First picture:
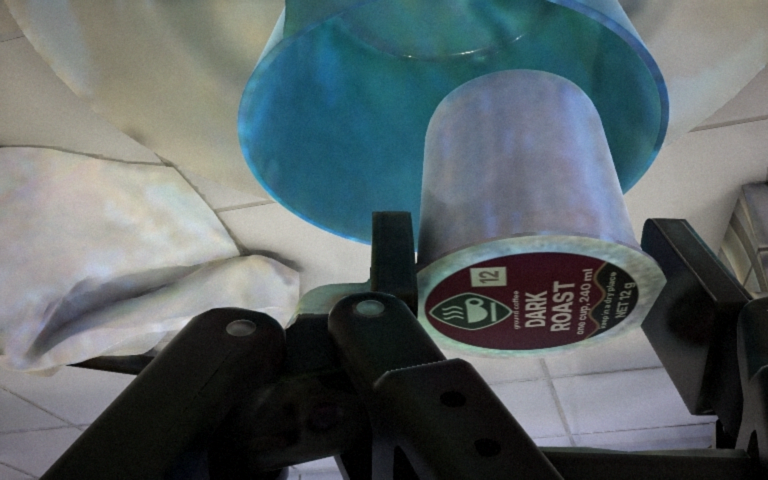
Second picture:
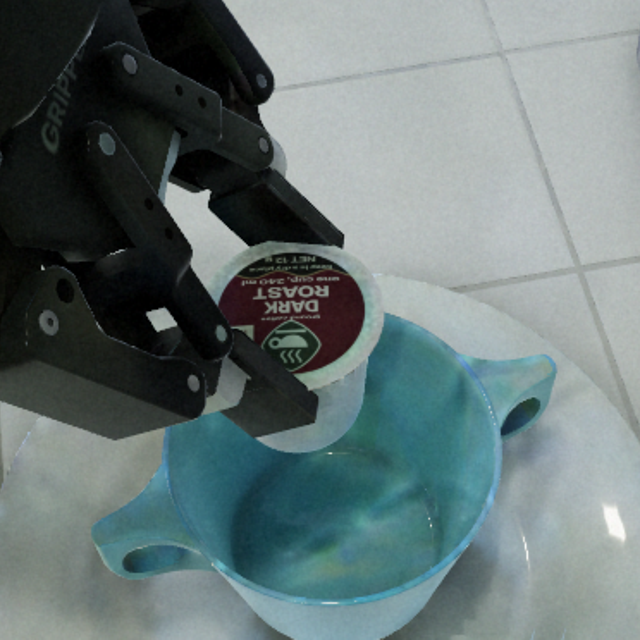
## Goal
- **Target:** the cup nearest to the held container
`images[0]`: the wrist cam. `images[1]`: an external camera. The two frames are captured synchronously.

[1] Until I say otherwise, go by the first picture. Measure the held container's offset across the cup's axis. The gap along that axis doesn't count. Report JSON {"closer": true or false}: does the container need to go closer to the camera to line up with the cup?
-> {"closer": false}
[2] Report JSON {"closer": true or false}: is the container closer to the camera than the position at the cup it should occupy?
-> {"closer": true}
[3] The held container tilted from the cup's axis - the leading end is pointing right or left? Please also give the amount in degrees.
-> 0.7 deg left
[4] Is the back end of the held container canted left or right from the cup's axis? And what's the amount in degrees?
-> 0.7 deg right
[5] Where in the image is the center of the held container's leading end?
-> (510, 120)
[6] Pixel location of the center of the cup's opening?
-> (449, 147)
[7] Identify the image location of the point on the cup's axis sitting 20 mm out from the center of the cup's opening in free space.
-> (452, 220)
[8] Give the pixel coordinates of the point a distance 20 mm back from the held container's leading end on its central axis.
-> (518, 195)
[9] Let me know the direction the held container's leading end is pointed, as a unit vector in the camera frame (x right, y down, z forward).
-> [0.00, -0.85, 0.53]
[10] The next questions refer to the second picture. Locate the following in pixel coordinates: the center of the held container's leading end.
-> (299, 402)
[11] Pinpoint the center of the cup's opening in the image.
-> (331, 444)
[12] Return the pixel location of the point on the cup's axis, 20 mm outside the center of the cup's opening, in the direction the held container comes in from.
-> (329, 408)
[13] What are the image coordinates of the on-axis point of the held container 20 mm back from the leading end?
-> (295, 364)
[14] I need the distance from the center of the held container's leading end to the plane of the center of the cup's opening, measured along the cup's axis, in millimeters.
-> 0.8
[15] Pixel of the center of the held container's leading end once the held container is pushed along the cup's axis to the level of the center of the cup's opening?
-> (299, 403)
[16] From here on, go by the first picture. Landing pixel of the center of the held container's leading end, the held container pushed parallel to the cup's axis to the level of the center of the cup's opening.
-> (510, 118)
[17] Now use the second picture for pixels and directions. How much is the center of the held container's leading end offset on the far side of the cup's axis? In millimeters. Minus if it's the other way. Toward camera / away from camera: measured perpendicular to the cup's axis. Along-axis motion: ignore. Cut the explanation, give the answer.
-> 14.4
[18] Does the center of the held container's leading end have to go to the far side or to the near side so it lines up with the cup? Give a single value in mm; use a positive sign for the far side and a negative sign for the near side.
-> -14.4
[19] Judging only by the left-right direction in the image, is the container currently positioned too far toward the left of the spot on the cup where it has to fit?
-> Yes
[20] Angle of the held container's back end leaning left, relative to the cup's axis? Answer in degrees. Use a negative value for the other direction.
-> 0.5
